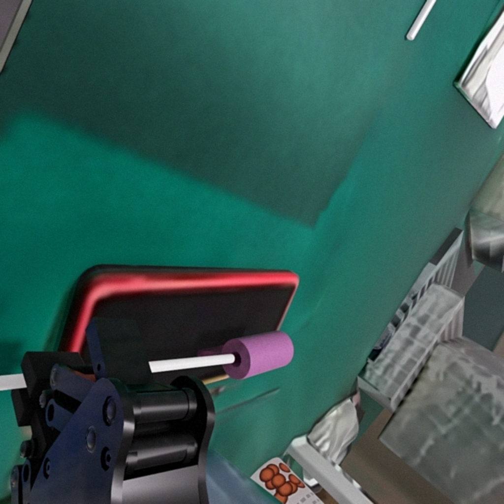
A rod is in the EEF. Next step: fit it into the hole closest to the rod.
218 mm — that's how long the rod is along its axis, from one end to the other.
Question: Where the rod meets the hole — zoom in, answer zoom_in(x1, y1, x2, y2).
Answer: zoom_in(180, 300, 280, 400)
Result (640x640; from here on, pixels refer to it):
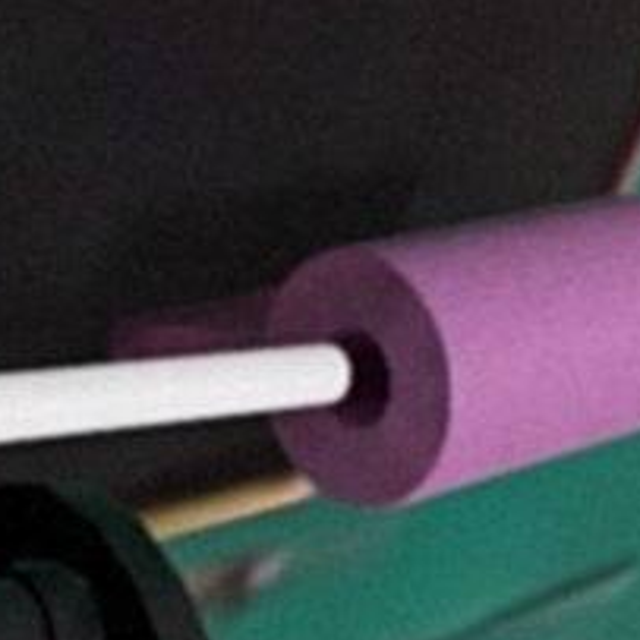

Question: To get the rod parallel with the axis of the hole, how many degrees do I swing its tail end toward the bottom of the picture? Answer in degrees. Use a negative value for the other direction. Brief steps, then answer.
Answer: Leading end at (333, 372)
30 mm back along its center line: (74, 400)
If it were straight, that would be at (73, 436)
The difference has a component of 35.6 px toward the top of the picture
At about 13.34 px/mm, that's 35.6 / 13.34 = 2.7 mm
Its tail end leans asin(2.7 / 30) = 5° that way, so its leading end points toward the bottom of the picture
Final answer: 5

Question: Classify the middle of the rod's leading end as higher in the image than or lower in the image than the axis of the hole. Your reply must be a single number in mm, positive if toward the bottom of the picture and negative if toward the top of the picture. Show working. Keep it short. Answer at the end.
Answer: Leading end at (333, 372), hole at (354, 378)
Gap along the axis ≈ 2.2 mm
Pushed straight in, it lands at (349, 368)
Its miss has a component of 11.2 px toward the top of the picture
Scale that way ≈ 11.94 px/mm
Offset = 11.2 / 11.94 = 0.9 mm
Final answer: -0.9
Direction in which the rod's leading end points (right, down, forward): [0.63, 0.12, 0.77]
